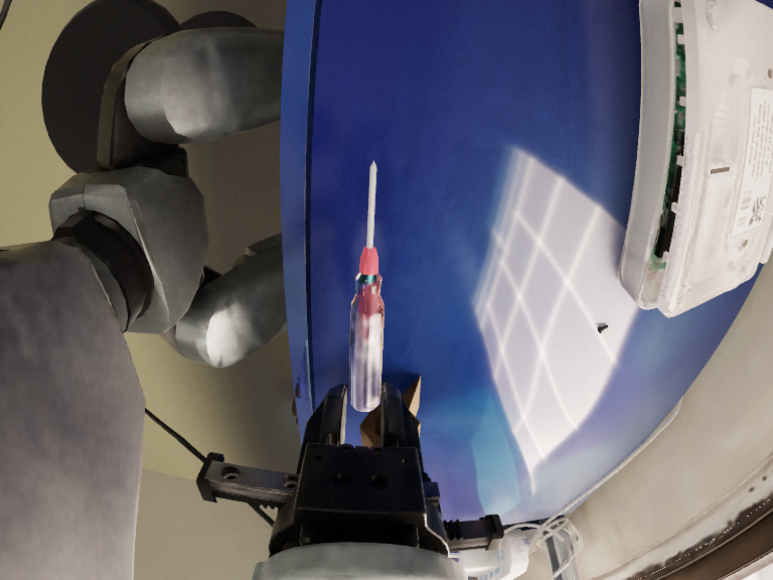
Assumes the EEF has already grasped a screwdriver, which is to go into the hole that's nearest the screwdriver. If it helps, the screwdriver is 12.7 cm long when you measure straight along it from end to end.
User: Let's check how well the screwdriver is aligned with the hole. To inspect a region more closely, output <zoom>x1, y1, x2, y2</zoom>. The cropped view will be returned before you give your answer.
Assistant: <zoom>270, 310, 500, 540</zoom>
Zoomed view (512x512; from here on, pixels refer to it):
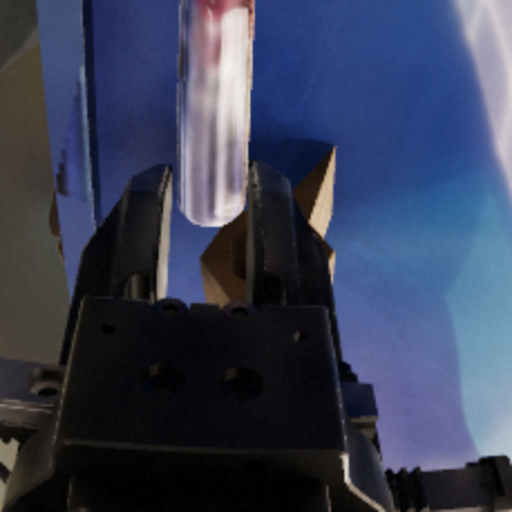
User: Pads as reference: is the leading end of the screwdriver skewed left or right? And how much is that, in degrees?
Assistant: 1 degree right
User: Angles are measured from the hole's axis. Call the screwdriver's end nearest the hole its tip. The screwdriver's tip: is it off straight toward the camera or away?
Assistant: Toward, by 12°.
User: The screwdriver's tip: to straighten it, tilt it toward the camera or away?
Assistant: Away, by 12°.
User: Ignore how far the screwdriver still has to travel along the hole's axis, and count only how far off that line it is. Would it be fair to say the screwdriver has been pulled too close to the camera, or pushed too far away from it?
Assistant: pulled
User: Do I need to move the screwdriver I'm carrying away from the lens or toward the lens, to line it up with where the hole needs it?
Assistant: I need to move it away from the lens.
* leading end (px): (210, 212)
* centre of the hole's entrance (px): (267, 254)
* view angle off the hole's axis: 34 degrees
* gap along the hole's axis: 25.7 mm
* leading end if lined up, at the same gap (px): (265, 197)
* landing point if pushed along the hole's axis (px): (217, 268)
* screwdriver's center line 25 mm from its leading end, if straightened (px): (203, 145)
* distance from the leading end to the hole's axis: 14.3 mm
